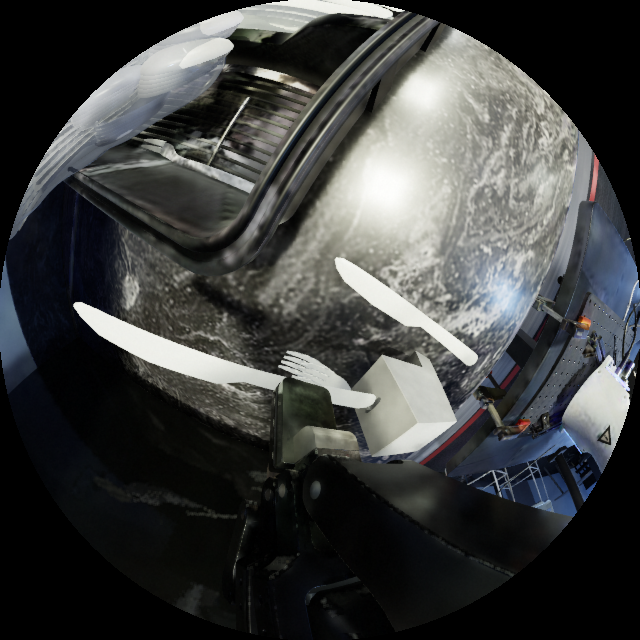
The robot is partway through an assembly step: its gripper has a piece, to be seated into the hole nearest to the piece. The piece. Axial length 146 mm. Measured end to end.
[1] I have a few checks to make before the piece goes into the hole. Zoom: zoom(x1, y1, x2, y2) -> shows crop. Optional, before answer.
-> zoom(310, 350, 410, 450)
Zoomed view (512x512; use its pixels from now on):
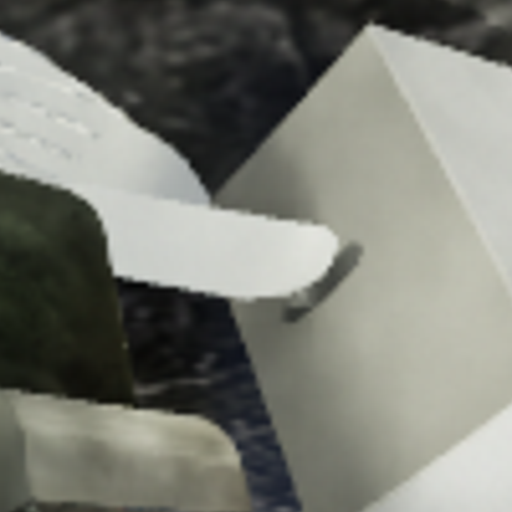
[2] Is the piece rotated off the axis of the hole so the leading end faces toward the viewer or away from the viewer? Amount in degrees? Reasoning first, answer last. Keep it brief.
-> If it were straight, the piece would be seen about 46° from end-on
It's seen about 45° from end-on
Its rear end leans 46 - 45 = 1° toward the viewer, so its leading end points away from the viewer
=> 1 deg away
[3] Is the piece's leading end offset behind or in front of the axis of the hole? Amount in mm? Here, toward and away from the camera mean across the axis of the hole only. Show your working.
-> Leading end at (320, 269), hole at (321, 286)
Gap along the axis ≈ 2.8 mm
Pushed straight in, it lands at (338, 271)
Its miss has a component of 14.7 px toward the viewer
Scale that way ≈ 6.43 px/mm
Offset = 14.7 / 6.43 = 2.3 mm
=> 2.3 mm in front
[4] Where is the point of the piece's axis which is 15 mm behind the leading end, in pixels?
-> (212, 254)
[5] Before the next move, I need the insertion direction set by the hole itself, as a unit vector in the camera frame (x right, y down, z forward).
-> [0.85, 0.31, 0.43]
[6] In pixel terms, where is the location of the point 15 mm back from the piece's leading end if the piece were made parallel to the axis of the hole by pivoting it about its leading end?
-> (210, 255)
